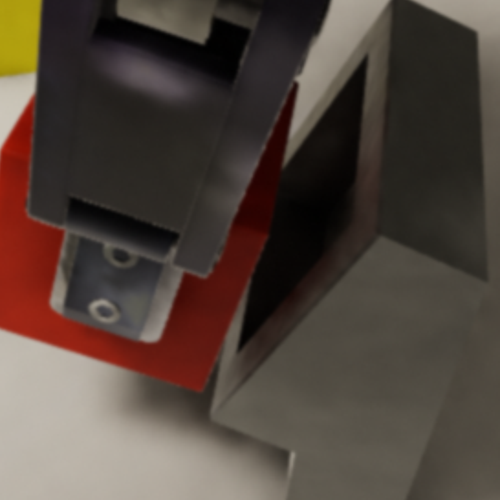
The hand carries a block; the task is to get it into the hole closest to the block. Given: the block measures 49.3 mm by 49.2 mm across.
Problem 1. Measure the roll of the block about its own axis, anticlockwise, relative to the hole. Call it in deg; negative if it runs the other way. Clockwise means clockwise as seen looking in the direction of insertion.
5
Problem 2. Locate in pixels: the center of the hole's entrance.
(302, 202)
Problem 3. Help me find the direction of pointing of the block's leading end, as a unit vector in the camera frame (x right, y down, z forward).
[0.95, 0.31, 0.02]
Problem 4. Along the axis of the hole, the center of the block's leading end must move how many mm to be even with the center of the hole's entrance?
7.4 mm
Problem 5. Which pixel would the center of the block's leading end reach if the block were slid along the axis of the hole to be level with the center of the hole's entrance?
(283, 248)
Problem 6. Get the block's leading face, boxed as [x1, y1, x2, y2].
[202, 80, 300, 395]
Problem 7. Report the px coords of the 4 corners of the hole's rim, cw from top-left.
(368, 51), (351, 222), (236, 355), (268, 188)
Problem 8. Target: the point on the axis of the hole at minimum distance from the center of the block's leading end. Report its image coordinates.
(271, 188)
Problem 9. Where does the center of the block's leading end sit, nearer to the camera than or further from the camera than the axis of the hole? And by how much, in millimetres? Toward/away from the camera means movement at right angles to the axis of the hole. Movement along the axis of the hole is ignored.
0.5 mm nearer
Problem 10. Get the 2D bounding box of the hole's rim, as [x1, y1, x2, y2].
[236, 51, 368, 355]
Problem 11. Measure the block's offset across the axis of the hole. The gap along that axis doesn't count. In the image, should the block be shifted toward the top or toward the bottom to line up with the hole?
Toward the top
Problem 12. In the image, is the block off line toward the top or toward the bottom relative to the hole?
Toward the bottom
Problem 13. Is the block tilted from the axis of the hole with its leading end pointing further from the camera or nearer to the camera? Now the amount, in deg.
8° nearer
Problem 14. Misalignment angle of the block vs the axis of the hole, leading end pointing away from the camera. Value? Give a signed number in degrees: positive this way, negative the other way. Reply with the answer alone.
-8
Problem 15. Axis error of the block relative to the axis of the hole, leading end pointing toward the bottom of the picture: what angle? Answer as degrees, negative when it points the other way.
-6
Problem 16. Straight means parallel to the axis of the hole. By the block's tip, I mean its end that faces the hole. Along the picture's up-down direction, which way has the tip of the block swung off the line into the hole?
Upward
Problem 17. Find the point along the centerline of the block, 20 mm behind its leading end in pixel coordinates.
(162, 206)
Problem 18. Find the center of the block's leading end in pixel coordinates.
(252, 235)
